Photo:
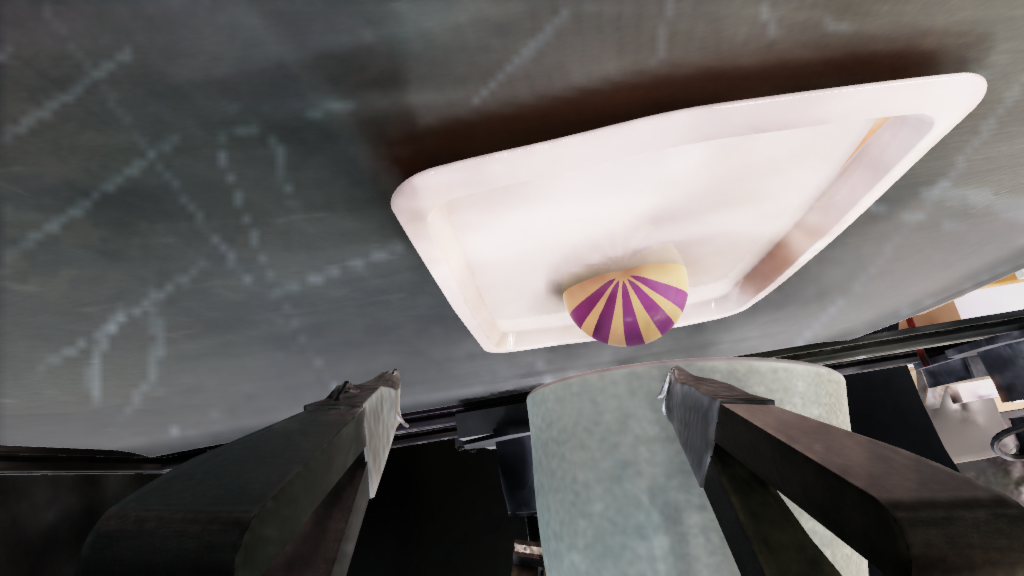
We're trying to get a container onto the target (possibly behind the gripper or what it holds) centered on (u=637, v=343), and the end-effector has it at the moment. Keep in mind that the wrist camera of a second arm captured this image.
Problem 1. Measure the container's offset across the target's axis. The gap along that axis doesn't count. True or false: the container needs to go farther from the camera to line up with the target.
True

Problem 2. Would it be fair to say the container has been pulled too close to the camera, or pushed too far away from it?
pulled

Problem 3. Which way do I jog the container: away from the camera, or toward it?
away

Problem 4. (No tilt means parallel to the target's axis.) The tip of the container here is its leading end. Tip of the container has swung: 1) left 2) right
2

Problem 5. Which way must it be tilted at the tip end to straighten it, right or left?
left

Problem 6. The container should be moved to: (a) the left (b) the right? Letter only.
a

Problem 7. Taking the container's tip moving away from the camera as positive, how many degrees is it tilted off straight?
5°

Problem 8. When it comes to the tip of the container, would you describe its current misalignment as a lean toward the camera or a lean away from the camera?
Away

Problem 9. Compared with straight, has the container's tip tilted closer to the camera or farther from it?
Farther from the camera.
